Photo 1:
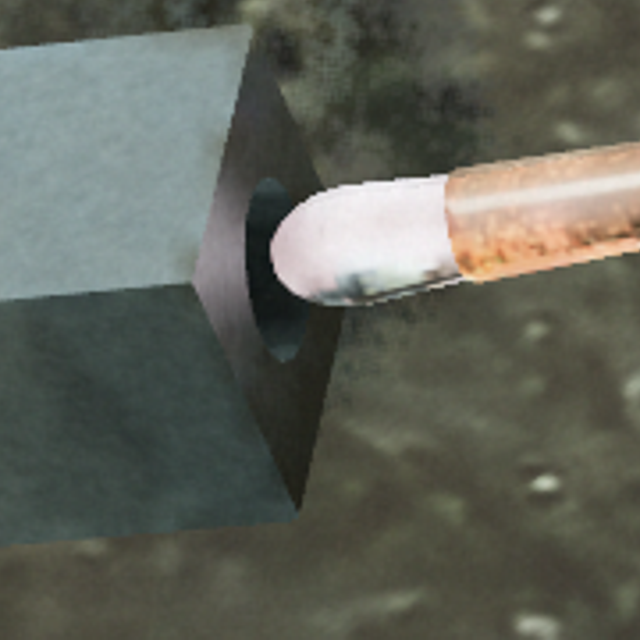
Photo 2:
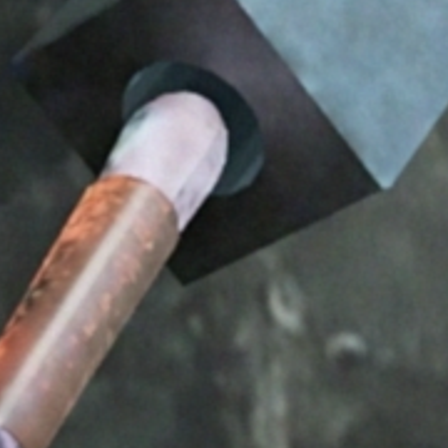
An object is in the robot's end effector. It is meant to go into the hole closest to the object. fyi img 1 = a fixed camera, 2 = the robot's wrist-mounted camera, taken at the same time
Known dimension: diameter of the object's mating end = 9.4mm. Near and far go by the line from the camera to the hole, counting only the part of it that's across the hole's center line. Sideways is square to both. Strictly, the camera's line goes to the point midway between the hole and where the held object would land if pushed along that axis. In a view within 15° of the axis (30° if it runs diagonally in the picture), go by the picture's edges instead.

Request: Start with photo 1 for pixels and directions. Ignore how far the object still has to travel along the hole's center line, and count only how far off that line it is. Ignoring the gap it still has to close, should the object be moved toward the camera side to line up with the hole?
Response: No

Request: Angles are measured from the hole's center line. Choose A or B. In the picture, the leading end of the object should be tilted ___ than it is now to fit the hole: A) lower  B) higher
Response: B

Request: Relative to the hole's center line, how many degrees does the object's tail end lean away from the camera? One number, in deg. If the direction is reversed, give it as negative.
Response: 4

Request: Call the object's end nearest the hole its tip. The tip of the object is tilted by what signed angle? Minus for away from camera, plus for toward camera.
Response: +4°
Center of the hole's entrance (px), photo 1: (277,269)
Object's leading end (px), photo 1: (273,259)
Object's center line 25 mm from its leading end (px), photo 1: (576,206)
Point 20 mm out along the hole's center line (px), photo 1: (515,246)
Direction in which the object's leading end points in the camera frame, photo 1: [-0.95, 0.18, 0.26]
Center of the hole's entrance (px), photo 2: (192,129)
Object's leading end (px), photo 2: (197,109)
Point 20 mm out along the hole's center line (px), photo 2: (95,247)
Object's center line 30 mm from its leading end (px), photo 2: (70,317)
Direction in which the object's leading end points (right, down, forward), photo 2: [0.39, -0.60, 0.70]
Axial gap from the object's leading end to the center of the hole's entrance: 1 mm
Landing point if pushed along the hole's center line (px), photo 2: (201,105)
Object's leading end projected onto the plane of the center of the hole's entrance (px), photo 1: (263,260)
